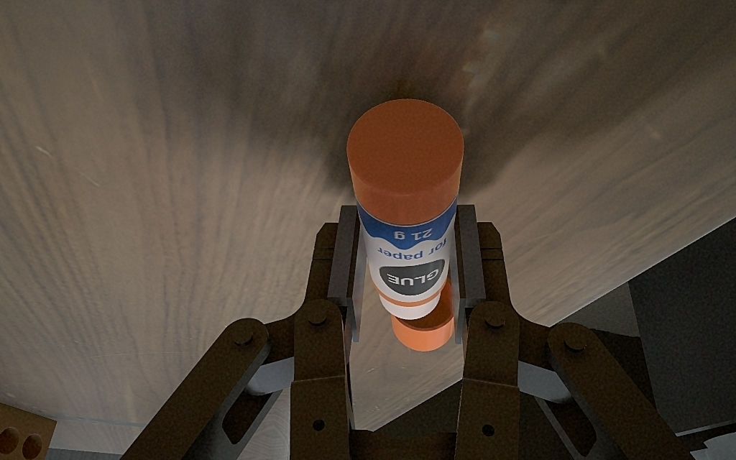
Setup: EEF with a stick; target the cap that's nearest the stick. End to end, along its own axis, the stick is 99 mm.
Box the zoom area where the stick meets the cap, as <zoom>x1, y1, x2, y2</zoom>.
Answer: <zoom>240, 110, 490, 360</zoom>
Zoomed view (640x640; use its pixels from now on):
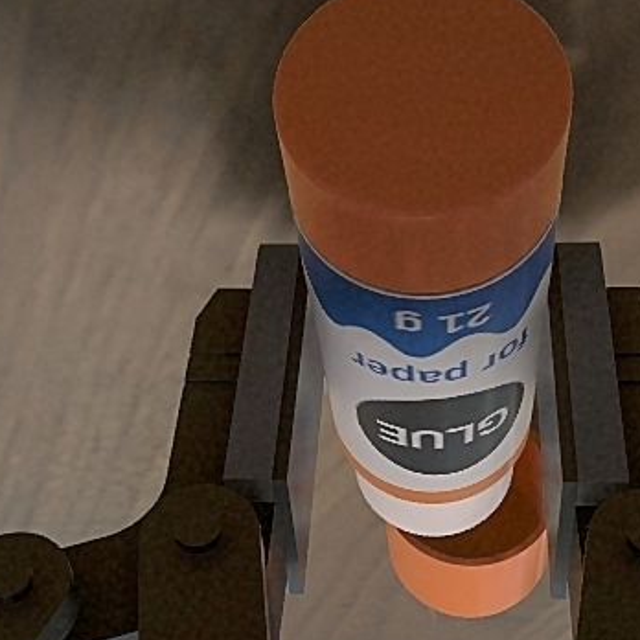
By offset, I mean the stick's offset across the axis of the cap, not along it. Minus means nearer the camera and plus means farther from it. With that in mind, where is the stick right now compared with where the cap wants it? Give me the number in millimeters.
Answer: +1.9 mm
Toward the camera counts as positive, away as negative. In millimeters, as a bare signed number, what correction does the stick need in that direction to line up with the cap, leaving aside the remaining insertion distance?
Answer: 1.9
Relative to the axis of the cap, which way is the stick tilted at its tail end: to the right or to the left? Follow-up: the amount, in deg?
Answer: 0°
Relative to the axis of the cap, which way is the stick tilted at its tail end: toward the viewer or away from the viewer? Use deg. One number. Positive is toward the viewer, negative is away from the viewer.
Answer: +5
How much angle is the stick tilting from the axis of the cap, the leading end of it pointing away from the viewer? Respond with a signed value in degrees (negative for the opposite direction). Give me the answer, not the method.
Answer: +5
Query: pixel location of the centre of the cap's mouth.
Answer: (469, 482)
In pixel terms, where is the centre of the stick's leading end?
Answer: (433, 460)
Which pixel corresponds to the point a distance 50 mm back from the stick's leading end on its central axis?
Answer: (429, 319)
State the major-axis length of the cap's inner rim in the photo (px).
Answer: 161 px
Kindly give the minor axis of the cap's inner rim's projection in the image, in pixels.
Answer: 144 px
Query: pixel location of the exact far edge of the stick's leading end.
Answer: (434, 387)
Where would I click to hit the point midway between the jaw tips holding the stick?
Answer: (427, 332)
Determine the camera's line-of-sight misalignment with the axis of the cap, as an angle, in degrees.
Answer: 24°
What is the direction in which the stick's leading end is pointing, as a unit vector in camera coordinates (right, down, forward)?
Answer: [0.08, 0.45, 0.89]
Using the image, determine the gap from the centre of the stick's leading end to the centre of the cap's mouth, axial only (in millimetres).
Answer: 4.2 mm
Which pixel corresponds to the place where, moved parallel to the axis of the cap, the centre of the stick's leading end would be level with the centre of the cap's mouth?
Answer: (434, 471)
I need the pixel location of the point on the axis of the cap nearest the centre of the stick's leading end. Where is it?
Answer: (470, 471)
